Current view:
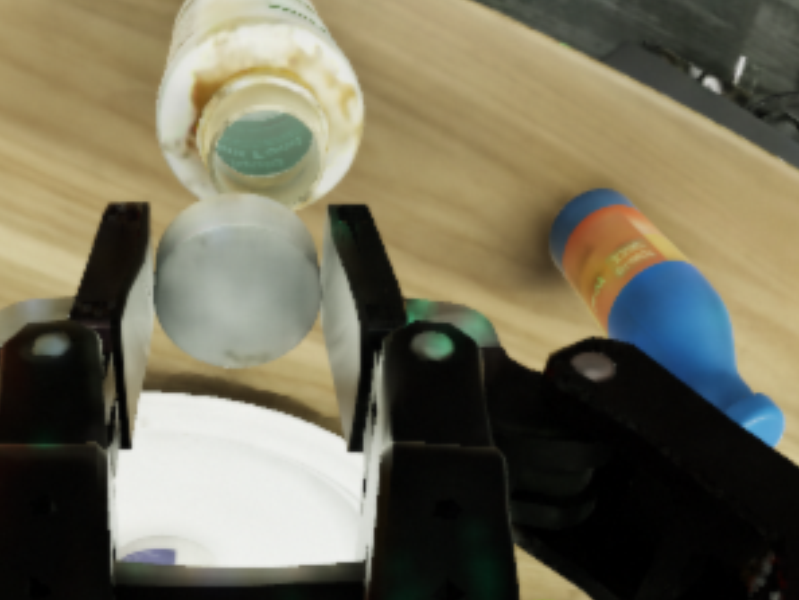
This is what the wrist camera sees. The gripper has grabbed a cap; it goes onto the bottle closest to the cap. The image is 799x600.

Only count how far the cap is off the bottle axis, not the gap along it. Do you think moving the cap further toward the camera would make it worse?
No
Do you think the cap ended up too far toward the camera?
No
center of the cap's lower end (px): (236, 265)
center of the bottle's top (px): (267, 161)
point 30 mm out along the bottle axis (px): (277, 238)
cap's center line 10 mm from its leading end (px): (237, 296)
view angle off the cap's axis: 29°
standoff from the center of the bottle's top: 15.8 mm
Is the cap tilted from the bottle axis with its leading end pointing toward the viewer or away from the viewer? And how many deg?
0°
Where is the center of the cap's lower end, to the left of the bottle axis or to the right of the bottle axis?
left
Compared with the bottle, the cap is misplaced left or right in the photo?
Left
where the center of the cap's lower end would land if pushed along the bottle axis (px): (235, 224)
